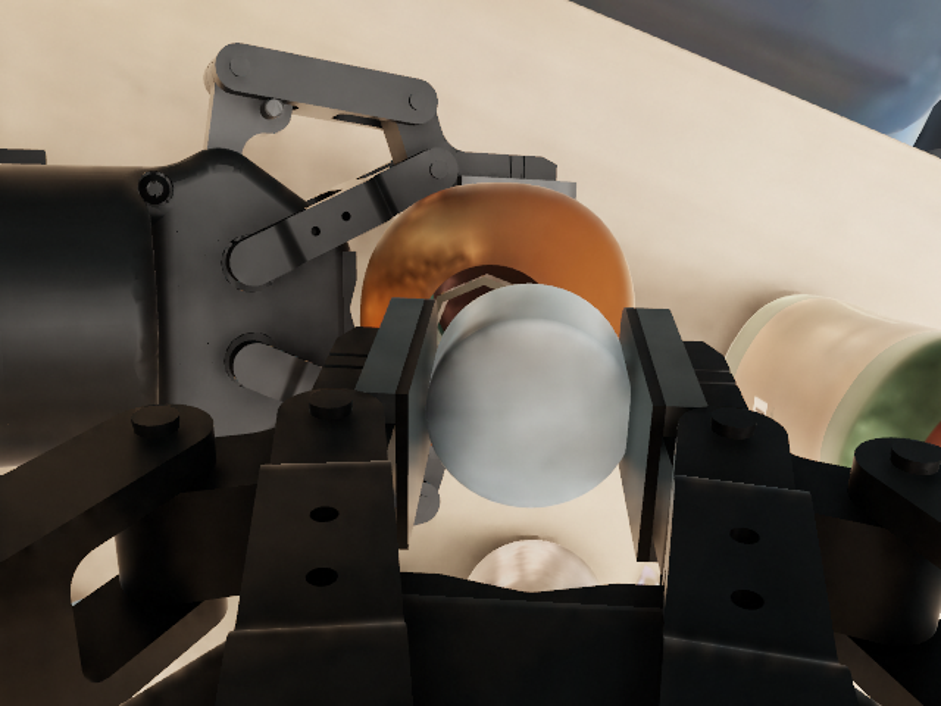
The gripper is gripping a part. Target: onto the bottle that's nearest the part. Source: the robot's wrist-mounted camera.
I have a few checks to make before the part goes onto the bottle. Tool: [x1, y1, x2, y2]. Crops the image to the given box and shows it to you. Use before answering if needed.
[310, 140, 720, 550]
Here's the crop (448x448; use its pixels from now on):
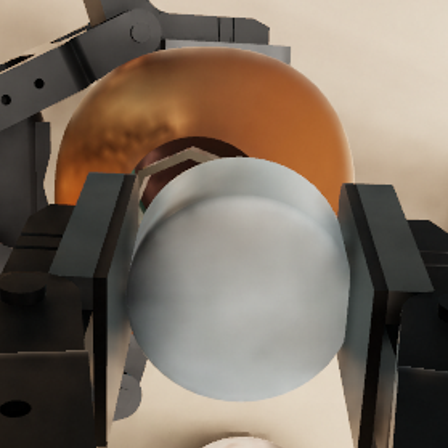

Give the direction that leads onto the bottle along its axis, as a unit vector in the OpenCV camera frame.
[0.06, -0.11, 0.99]

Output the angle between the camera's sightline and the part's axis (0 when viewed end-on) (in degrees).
23 degrees

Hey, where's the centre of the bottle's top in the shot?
(190, 221)

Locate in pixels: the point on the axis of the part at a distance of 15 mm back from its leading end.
(239, 298)

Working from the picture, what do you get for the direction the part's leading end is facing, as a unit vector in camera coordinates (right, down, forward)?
[0.05, -0.38, 0.92]

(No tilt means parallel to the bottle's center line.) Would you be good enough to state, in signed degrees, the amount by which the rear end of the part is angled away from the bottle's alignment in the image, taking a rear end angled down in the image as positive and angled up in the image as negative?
+16°

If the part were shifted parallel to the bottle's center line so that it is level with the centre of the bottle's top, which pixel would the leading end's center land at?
(239, 230)

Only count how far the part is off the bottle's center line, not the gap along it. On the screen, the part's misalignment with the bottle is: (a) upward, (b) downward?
(b) downward

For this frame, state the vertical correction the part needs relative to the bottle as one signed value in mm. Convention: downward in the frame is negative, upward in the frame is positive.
+1.3 mm

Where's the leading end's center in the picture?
(239, 253)

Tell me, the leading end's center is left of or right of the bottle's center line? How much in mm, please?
Right, 8.5 mm

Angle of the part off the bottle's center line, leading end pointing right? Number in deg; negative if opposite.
0

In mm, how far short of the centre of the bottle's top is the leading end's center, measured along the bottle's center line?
Unclear when looking along the axis: about 26 to 46 mm. A look from the side would help.

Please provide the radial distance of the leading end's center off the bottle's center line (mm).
8.6 mm
